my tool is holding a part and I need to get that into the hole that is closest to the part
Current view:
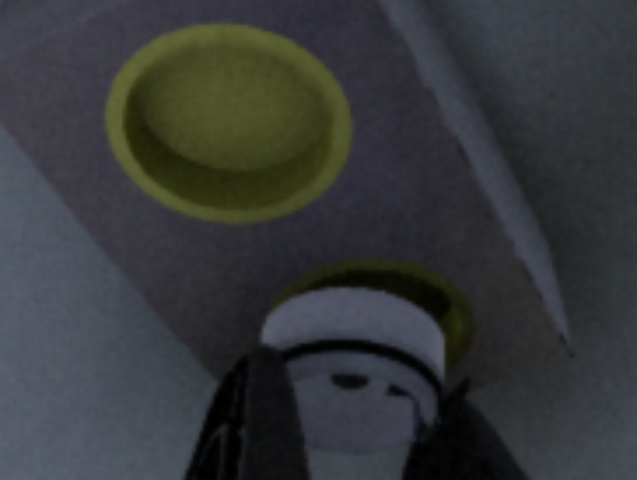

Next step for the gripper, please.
Tilt the part's tail end 4° right and 7° towards the camera, pivoting on its leading end. Shift the part 2.7 mm right and 4.0 mm away from the camera. Then push it straight in.
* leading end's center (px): (352, 340)
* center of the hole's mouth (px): (370, 332)
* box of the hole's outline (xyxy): [279, 269, 459, 388]
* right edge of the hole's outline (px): (460, 329)
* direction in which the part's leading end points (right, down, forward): [0.04, -0.59, 0.80]
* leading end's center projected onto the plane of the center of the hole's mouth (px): (352, 316)
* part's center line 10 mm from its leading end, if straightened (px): (353, 391)
